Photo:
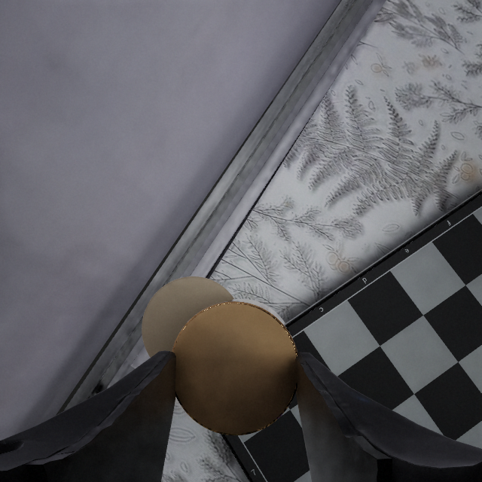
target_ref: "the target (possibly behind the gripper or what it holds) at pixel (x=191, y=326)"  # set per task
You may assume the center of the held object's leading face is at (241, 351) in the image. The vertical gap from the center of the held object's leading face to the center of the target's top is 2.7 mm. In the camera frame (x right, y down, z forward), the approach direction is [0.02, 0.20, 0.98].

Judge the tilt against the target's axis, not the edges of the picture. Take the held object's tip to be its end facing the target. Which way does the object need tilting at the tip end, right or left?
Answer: Left
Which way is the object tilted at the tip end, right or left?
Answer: Right
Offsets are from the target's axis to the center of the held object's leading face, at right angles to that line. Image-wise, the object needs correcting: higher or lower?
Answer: Higher
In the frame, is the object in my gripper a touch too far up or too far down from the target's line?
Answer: down
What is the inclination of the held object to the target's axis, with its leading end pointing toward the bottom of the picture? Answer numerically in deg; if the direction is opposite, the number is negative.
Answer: -5
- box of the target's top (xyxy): [141, 276, 241, 379]
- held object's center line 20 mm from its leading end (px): (237, 359)
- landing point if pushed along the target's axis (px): (241, 350)
